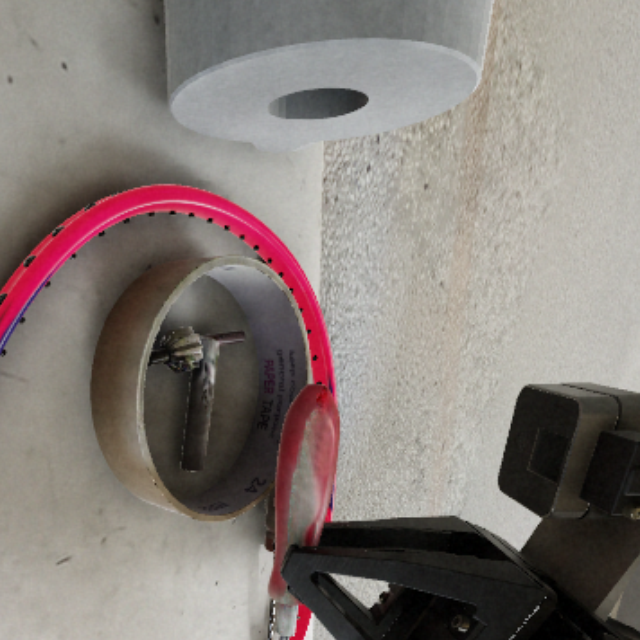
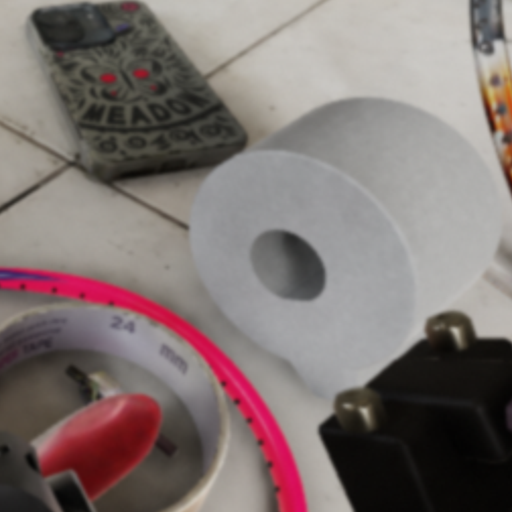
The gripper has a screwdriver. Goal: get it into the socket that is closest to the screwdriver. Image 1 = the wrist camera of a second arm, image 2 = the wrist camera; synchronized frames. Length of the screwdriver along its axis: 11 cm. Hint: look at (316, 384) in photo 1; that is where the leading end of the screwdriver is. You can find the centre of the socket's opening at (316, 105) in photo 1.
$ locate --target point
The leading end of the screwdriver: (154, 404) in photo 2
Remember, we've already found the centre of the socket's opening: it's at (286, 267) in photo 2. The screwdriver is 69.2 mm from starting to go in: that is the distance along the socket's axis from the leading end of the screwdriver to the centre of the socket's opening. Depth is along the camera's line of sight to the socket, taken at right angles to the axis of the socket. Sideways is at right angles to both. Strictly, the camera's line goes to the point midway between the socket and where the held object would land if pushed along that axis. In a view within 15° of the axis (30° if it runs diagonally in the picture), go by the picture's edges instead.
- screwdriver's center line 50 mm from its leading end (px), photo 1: (298, 526)
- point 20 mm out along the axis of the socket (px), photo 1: (311, 199)
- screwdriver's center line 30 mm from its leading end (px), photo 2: (68, 465)
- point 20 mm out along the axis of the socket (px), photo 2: (244, 296)
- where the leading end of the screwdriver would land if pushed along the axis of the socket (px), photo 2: (312, 285)
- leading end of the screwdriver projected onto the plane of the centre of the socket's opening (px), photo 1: (335, 113)
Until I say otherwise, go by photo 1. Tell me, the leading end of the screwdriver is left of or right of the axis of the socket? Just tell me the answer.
right
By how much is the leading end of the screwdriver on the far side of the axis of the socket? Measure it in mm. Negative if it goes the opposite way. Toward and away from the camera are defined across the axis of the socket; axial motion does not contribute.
8.3
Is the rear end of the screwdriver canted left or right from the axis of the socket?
left
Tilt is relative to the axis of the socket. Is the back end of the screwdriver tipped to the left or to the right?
left
